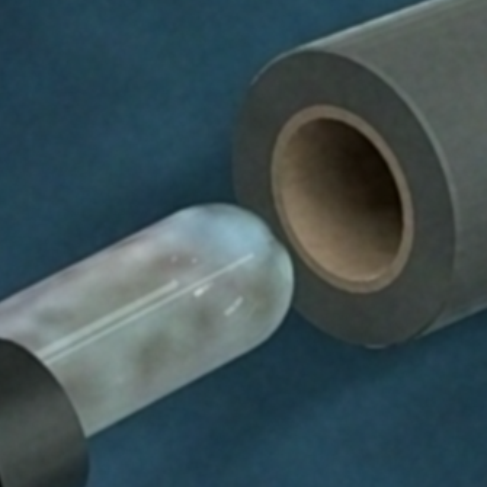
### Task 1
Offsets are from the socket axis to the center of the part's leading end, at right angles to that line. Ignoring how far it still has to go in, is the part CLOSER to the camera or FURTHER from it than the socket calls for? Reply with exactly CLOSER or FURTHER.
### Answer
CLOSER

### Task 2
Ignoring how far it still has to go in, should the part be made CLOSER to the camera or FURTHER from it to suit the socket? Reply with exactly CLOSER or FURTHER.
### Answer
FURTHER

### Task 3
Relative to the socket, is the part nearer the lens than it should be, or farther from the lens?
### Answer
Nearer

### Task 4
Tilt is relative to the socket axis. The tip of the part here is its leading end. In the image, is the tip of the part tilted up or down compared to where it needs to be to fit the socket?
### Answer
up

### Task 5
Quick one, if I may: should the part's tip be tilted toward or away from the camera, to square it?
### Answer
Away

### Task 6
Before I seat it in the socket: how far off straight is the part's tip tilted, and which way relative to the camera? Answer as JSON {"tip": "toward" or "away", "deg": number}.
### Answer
{"tip": "toward", "deg": 7}

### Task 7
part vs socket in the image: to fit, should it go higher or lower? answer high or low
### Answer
high

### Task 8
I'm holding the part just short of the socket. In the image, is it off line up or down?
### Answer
down

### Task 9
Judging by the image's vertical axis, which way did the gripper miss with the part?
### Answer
Down
